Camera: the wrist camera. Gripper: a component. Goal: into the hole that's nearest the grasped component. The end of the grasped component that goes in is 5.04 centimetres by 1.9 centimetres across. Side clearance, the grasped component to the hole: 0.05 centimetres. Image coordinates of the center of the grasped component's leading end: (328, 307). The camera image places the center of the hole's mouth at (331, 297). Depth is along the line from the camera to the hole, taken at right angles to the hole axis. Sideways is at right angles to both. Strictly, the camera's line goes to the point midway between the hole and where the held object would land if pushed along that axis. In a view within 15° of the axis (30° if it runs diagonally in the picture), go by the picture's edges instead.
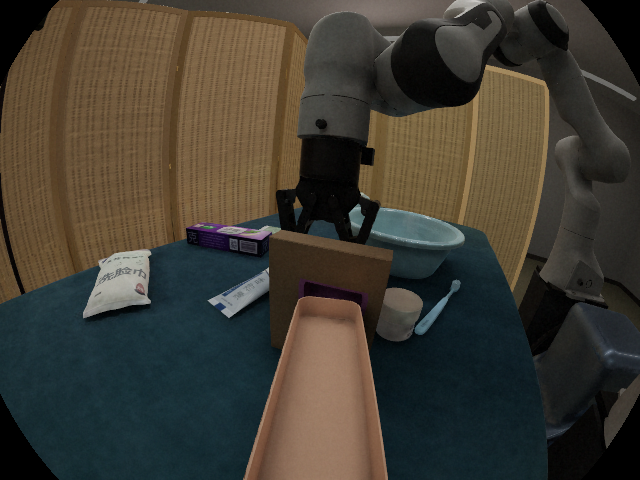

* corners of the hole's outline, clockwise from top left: (304, 281), (363, 294), (359, 314), (303, 300)
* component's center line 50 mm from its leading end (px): (326, 345)
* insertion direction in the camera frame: [0.31, -0.29, 0.90]
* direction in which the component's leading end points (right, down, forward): [0.06, -0.23, 0.97]
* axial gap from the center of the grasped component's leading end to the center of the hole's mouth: 11.8 mm
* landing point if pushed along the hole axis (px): (332, 300)
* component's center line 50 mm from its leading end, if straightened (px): (306, 346)
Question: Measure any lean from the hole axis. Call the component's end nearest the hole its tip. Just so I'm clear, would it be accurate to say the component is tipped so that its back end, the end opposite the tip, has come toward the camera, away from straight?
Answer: Yes
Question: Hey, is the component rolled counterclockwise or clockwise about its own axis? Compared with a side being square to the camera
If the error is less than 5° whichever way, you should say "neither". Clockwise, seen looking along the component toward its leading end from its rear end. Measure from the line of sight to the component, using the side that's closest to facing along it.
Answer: neither
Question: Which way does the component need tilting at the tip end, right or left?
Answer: Right
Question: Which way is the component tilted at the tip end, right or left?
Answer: Left
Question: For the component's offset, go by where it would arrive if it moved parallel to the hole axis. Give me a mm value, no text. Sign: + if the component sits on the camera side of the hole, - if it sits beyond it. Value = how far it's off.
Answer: -1.8
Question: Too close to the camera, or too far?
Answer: Too far.
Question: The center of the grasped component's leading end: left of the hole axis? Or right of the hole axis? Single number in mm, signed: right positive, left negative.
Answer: 1.4
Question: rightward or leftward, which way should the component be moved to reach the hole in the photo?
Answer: leftward
